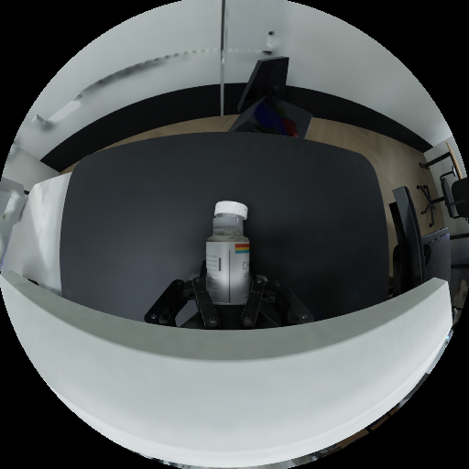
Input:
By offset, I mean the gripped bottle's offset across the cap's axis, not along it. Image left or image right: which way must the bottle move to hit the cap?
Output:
Image right

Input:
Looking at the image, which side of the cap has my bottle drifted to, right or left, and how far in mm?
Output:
Left, 2.5 mm

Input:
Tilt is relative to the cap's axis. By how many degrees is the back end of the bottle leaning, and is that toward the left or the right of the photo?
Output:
7°, toward the right.

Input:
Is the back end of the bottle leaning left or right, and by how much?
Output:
Right, 7°

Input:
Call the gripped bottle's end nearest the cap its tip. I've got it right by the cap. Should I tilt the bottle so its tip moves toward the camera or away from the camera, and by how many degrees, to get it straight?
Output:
Tip away from the camera, 5°
